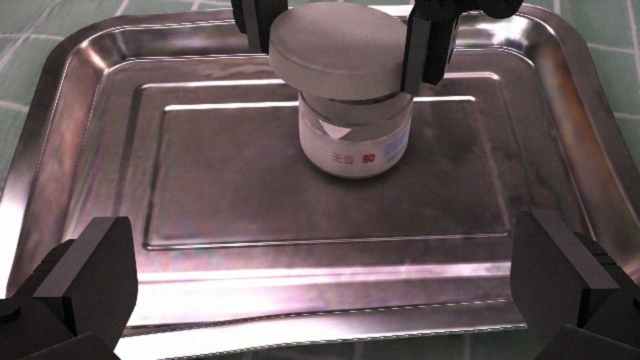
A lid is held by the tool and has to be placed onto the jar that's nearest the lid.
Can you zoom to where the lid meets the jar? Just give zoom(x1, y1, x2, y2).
zoom(180, 0, 430, 250)
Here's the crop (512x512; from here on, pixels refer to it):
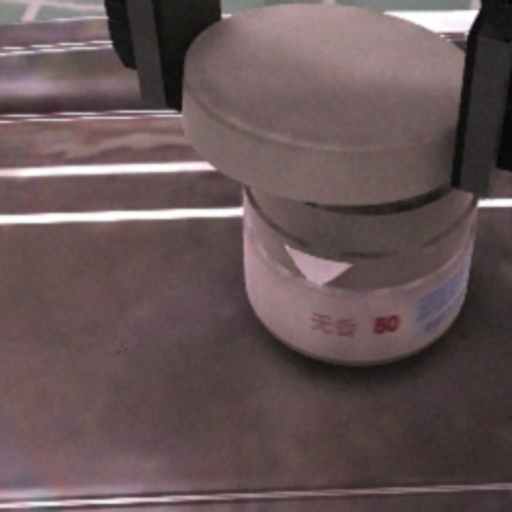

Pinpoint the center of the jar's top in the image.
[364, 130]

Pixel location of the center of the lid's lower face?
[327, 125]

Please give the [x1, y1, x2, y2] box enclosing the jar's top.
[244, 52, 483, 216]

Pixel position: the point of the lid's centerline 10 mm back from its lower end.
[333, 75]

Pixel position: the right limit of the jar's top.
[483, 134]

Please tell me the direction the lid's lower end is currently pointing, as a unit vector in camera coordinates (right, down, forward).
[-0.08, 0.76, 0.64]

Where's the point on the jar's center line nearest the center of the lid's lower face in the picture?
[366, 86]

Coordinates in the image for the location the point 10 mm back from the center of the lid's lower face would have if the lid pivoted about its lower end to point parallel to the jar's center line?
[329, 82]

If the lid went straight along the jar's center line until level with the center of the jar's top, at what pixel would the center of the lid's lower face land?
[326, 169]

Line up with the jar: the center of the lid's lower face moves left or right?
Right

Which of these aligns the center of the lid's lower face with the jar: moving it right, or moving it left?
Right

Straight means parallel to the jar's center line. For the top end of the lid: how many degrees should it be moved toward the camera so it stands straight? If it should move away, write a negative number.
+12°

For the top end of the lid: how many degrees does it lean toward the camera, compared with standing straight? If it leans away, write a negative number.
-12°

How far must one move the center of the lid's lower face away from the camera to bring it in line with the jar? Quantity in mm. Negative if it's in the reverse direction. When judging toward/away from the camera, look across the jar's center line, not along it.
11.1

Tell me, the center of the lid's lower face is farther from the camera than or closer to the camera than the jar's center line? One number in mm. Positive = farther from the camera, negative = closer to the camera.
-11.1

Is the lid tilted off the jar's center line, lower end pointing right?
No

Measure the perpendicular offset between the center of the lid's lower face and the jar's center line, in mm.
13.0 mm
